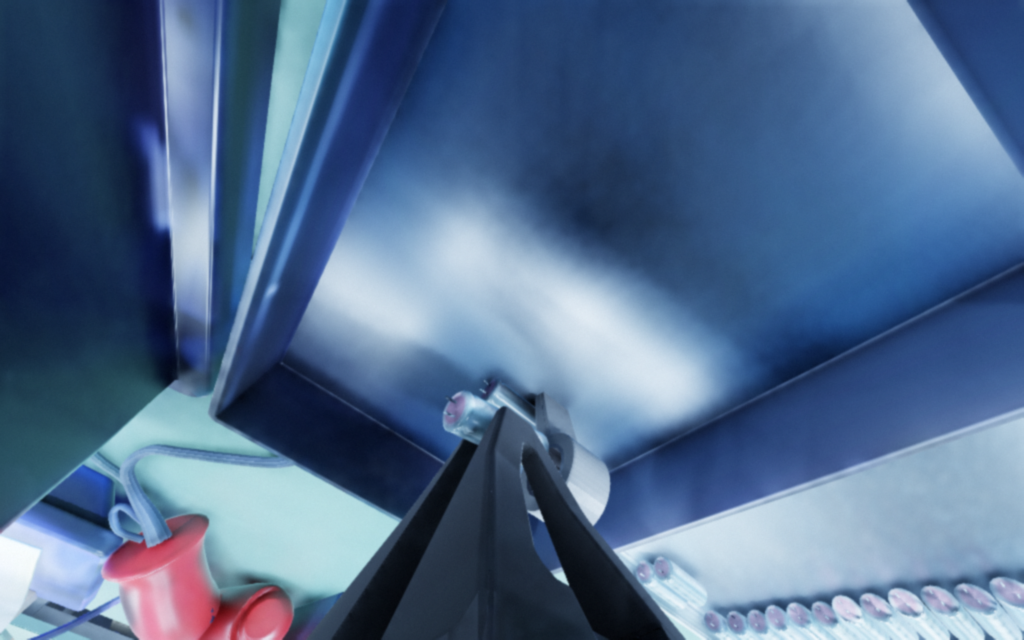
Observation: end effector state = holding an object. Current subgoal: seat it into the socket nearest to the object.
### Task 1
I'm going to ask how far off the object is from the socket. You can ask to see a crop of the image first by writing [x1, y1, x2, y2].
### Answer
[430, 360, 580, 510]
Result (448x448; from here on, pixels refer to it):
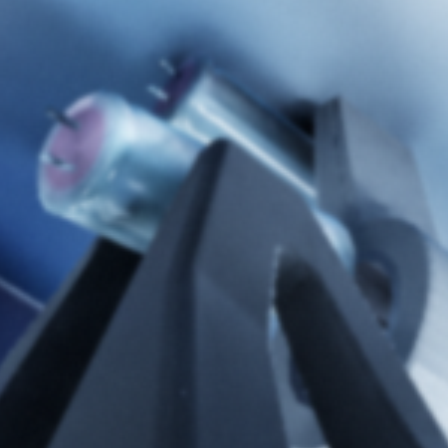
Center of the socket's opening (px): (342, 326)
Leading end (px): (316, 271)
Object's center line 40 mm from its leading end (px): (78, 149)
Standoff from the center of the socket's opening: 3 mm
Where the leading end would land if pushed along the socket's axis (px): (332, 283)
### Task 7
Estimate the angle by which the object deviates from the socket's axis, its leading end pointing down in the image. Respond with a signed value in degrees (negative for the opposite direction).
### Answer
-5.8
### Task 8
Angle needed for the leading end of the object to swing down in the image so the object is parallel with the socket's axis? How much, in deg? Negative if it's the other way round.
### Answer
5.8
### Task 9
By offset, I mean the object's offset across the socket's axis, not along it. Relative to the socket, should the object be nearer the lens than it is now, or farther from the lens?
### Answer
Nearer
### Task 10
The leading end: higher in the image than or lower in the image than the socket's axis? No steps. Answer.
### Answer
Higher
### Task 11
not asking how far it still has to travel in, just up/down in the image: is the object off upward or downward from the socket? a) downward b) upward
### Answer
b
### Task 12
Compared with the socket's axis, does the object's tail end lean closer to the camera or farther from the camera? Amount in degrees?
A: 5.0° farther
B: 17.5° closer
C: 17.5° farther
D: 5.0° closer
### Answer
B
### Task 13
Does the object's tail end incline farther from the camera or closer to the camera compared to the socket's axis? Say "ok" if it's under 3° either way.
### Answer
Closer
